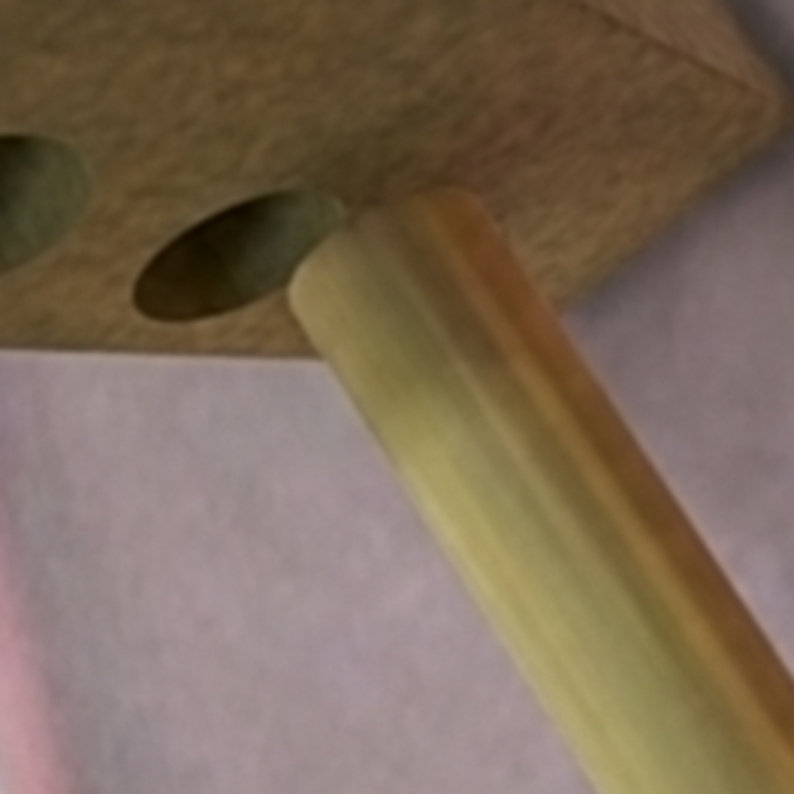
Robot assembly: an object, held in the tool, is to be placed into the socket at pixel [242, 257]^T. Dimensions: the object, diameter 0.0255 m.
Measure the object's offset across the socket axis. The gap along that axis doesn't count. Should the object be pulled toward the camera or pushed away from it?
pushed
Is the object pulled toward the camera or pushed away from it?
pulled
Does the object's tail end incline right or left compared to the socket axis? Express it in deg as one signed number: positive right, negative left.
1
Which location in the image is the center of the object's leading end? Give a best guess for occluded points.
(383,248)
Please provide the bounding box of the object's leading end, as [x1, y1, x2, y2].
[283, 182, 477, 311]
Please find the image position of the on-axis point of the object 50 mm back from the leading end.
(607,594)
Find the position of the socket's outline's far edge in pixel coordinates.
(270,294)
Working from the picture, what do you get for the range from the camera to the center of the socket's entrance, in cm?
20.7 cm
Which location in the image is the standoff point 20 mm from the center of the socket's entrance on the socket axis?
(326,393)
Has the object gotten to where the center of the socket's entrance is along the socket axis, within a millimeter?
no
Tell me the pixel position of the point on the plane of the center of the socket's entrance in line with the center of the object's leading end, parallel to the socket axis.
(347,192)
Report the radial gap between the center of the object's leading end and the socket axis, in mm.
15 mm
